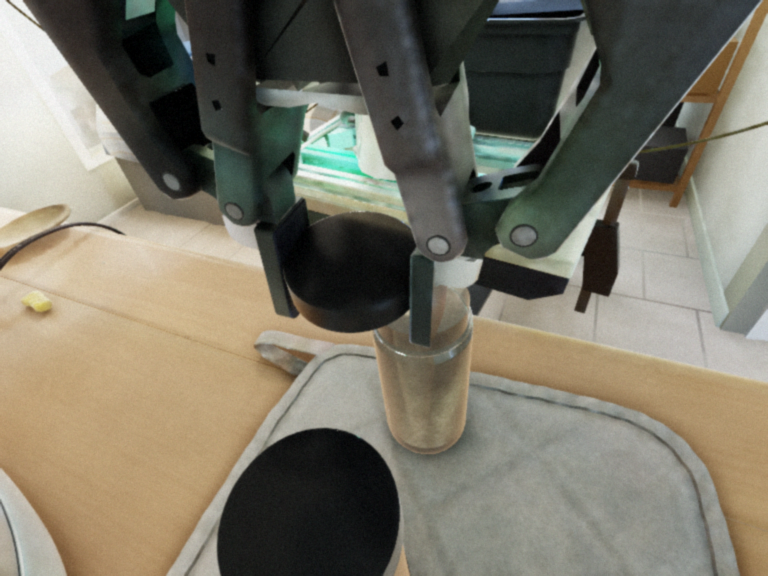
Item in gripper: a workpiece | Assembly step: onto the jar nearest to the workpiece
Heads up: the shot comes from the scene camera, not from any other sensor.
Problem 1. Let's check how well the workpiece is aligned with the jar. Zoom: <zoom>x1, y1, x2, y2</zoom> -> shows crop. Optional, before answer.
<zoom>200, 140, 520, 460</zoom>
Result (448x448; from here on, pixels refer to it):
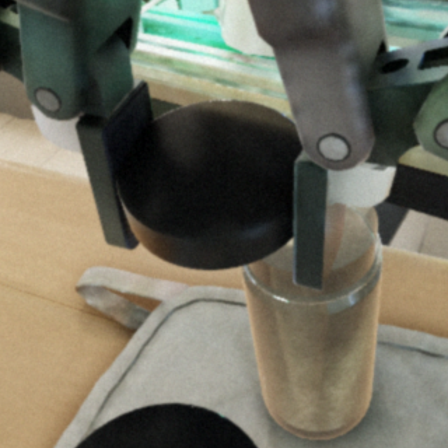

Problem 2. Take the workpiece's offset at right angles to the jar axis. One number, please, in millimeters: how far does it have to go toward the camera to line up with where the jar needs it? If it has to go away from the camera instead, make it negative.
-5.9 mm

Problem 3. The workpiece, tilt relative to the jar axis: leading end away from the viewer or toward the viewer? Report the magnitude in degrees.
away, 7°

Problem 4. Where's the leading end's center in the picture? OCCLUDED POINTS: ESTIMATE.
[219, 193]

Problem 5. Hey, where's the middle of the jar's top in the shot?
[308, 220]

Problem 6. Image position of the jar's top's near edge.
[318, 272]

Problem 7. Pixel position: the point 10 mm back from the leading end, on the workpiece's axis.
[214, 163]

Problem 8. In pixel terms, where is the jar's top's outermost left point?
[240, 228]

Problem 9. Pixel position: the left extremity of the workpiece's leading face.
[127, 203]

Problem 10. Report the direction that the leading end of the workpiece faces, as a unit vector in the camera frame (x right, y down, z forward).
[0.07, 0.65, 0.76]

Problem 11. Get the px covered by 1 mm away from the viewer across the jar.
2.7

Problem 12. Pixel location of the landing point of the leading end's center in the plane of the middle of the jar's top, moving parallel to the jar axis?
[229, 246]
